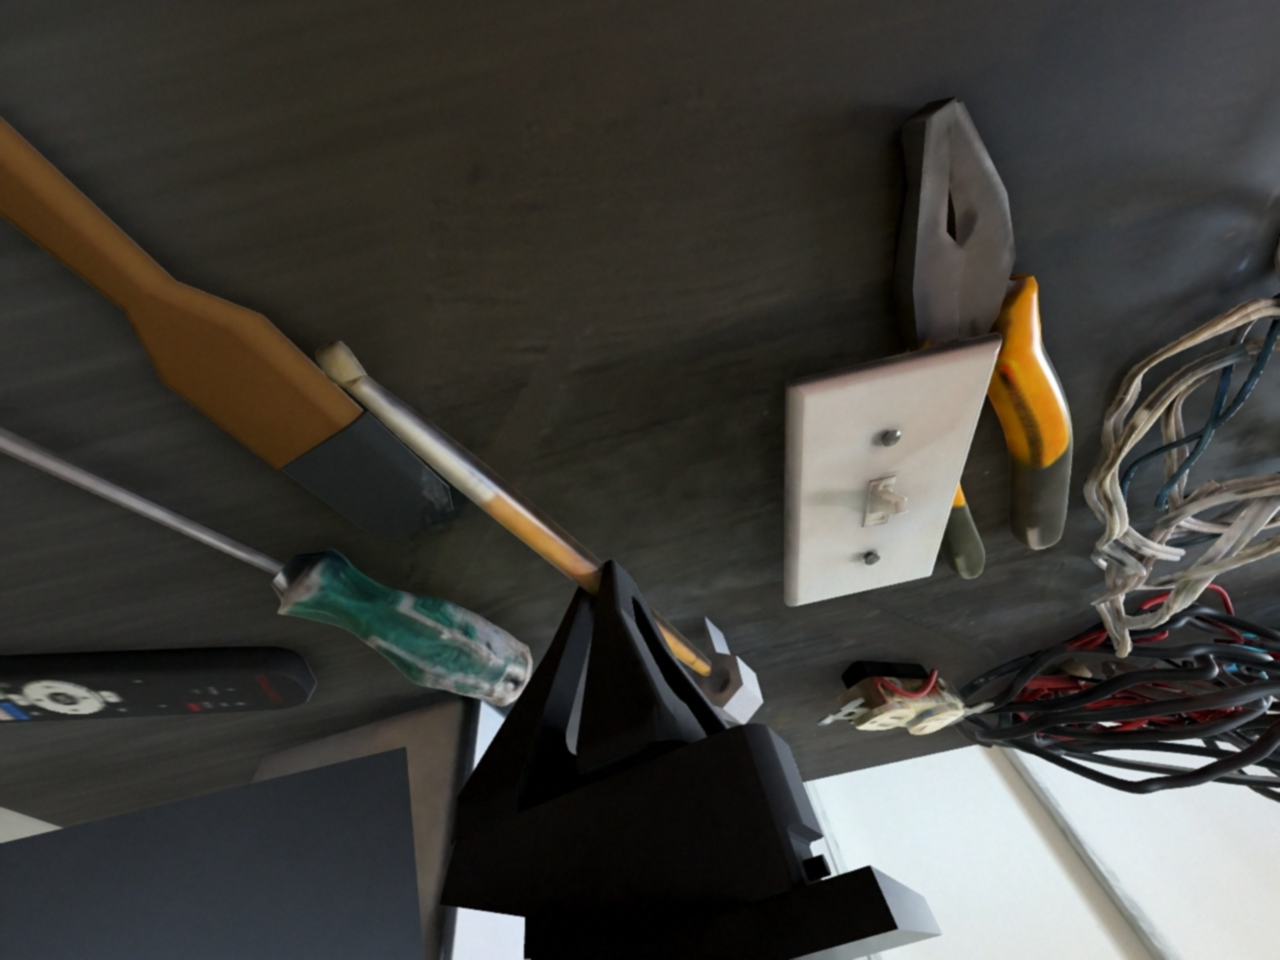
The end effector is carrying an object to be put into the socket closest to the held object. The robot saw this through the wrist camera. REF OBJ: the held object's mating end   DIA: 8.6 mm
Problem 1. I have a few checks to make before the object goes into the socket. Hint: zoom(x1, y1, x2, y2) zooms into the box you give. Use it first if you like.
zoom(640, 620, 740, 720)
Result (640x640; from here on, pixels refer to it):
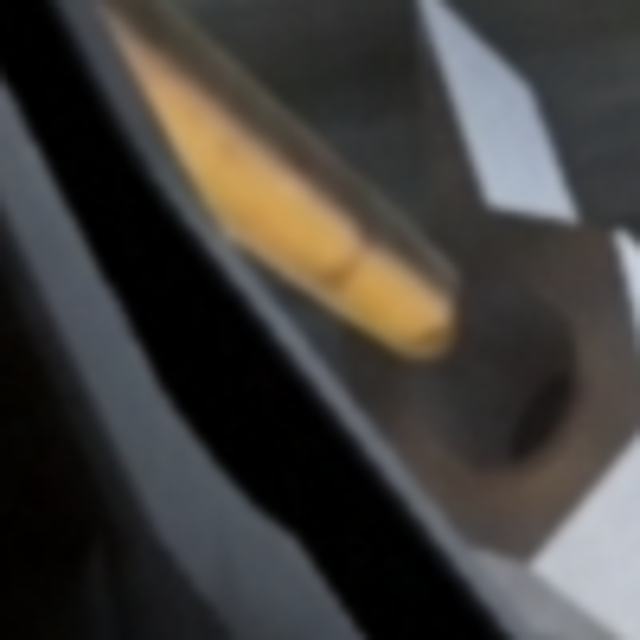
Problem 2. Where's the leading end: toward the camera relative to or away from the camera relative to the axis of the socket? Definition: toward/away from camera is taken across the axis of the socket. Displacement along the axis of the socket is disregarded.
away
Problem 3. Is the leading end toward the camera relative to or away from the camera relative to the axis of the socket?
away
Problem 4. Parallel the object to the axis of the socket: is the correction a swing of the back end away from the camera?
yes
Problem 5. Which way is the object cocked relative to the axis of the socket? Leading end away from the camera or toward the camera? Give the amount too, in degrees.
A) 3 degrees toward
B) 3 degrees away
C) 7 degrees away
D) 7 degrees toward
C
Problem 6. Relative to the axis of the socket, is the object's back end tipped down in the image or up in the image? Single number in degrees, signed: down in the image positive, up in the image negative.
1
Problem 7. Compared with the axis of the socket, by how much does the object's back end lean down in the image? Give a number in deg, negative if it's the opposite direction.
1
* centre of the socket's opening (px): (491,372)
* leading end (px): (431,314)
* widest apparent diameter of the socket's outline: 196 px
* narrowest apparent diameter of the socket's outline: 164 px
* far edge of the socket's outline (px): (428,318)
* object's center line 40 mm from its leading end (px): (198,124)
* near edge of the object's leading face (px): (465,343)
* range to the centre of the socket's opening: 23.4 cm
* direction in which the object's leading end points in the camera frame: [0.50, 0.60, 0.62]
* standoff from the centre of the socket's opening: 1.9 mm
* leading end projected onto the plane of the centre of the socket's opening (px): (443,324)
